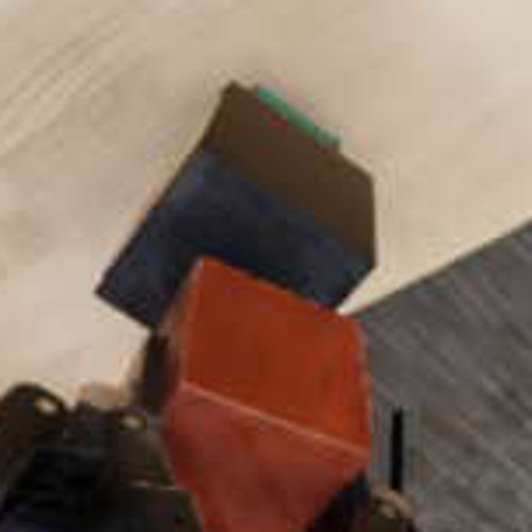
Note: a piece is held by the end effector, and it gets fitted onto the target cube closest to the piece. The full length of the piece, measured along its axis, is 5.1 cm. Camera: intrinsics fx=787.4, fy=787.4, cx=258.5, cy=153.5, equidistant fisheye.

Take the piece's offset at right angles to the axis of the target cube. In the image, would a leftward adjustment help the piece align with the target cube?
Yes
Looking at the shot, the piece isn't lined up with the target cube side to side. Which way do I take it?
Left
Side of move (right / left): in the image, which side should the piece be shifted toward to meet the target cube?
Left
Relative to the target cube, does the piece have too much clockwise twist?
No.
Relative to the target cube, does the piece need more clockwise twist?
Yes.
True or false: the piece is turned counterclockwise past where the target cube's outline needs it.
True
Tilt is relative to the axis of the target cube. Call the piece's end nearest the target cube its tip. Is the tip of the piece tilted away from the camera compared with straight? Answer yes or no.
no
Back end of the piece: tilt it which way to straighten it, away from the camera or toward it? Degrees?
Toward the camera, 3°
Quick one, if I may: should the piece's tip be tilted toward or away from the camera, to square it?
Away
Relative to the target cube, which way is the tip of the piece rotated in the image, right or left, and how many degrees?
Left, 6 degrees
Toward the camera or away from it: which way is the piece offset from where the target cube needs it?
Away
